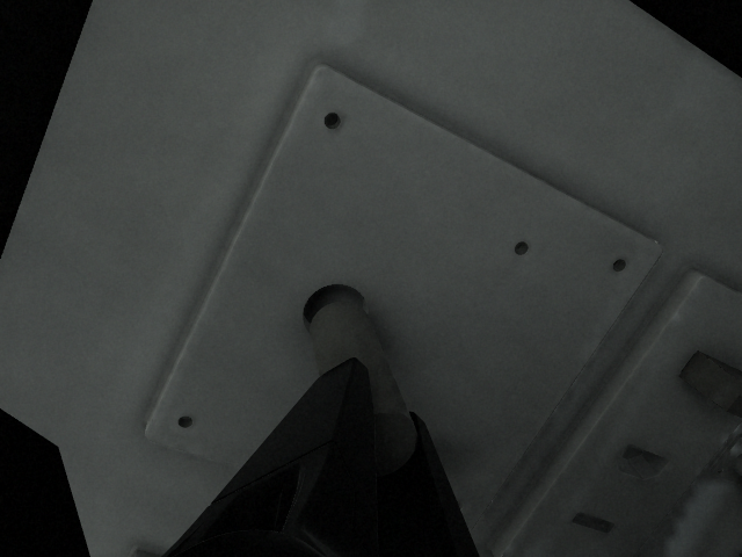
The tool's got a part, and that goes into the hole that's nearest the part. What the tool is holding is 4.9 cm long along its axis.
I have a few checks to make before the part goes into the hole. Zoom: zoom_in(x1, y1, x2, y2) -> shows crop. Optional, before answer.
zoom_in(210, 190, 500, 480)
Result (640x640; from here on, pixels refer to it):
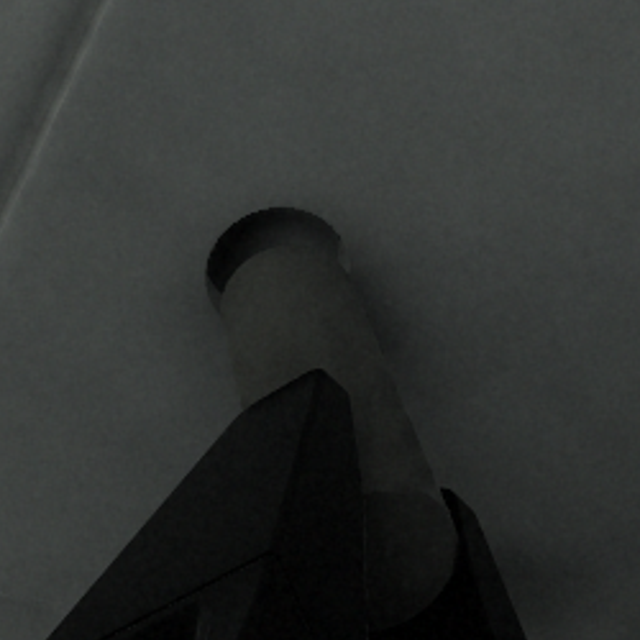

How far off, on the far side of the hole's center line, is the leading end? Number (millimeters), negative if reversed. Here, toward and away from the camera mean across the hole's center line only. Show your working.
Leading end at (287, 304), hole at (278, 274)
Gap along the axis ≈ 3.9 mm
Pushed straight in, it lands at (283, 289)
Its miss has a component of 16.2 px away from the camera
Scale that way ≈ 7.33 px/mm
Offset = 16.2 / 7.33 = 2.2 mm
Answer: 2.2

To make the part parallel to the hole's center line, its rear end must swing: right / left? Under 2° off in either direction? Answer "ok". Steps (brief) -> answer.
Leading end at (287, 304)
30 mm back along its center line: (332, 443)
If it were straight, that would be at (326, 444)
The difference has a component of 5.8 px right
At about 10.03 px/mm, that's 5.8 / 10.03 = 0.6 mm
Its rear end leans asin(0.6 / 30) = 1° that way, so its leading end points left
Answer: ok
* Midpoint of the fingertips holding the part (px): (339, 450)
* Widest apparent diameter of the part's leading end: 136 px
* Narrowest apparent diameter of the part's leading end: 118 px
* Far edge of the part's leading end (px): (303, 360)
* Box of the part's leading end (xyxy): [220, 243, 353, 363]
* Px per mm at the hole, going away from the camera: 7.4
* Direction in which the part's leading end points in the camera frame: [-0.19, -0.39, 0.90]
